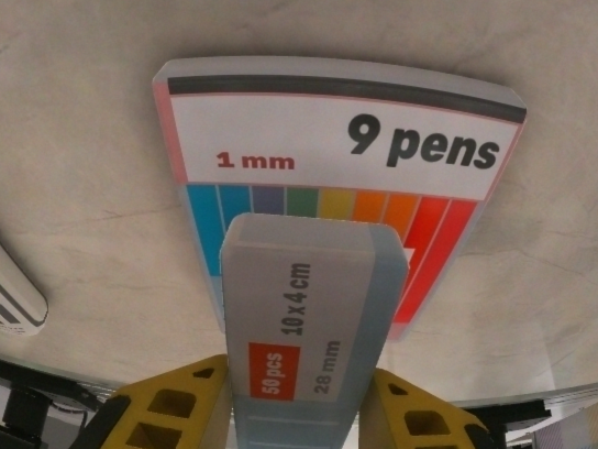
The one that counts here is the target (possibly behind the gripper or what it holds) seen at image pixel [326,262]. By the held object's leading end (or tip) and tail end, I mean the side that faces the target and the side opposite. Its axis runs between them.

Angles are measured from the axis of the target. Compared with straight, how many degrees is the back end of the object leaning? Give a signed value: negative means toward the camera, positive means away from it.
-17°
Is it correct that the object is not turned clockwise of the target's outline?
No
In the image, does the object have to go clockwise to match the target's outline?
No.
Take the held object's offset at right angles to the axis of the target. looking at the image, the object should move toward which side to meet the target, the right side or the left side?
the right side
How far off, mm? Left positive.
8.4 mm
